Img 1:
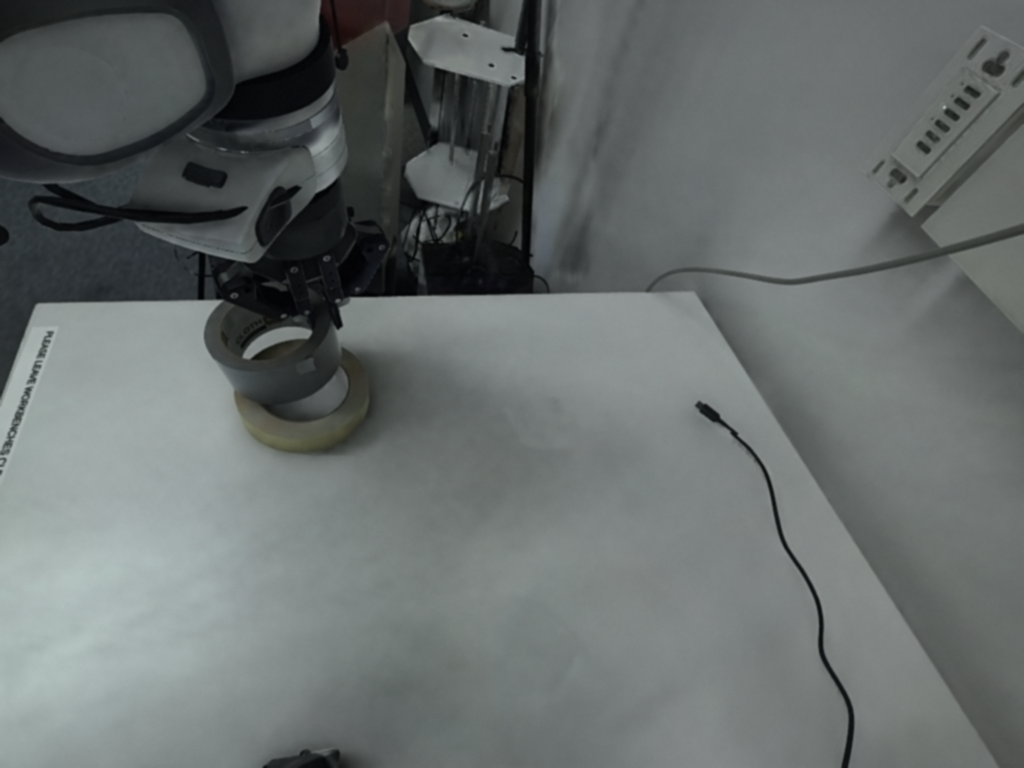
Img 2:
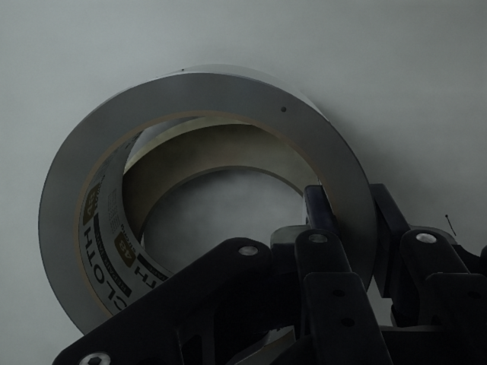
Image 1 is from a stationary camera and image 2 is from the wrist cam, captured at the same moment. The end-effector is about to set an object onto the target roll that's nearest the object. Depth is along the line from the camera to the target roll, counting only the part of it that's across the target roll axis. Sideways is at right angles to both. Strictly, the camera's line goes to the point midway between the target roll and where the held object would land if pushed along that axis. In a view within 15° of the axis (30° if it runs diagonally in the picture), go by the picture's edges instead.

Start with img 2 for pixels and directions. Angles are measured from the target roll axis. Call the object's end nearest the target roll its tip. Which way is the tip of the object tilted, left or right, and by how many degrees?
Right, 8 degrees
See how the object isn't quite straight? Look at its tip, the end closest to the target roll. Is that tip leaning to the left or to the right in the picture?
Right
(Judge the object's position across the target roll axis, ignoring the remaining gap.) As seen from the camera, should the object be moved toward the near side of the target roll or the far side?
far
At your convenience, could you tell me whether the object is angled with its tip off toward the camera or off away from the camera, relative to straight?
Away
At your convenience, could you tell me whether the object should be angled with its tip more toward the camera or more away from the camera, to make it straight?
Toward
